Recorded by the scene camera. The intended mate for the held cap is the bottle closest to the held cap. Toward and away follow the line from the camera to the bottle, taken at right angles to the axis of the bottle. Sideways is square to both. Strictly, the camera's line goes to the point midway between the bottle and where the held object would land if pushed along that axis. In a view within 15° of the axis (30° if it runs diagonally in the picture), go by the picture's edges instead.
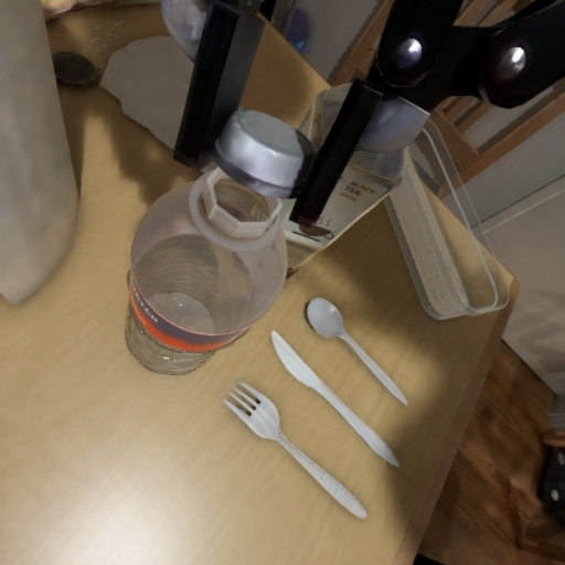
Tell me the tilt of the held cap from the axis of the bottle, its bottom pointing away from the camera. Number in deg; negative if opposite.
-22.7
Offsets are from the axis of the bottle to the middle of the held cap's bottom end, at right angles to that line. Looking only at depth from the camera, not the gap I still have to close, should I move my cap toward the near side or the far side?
Toward the near side.
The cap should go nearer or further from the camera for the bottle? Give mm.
Nearer, 5 mm.
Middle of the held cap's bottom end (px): (261, 168)
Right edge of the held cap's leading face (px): (306, 190)
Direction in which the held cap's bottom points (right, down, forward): [-0.39, 0.68, 0.62]
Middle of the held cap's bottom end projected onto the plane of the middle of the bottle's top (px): (253, 183)
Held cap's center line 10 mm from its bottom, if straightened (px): (273, 146)
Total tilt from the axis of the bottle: 23.5°
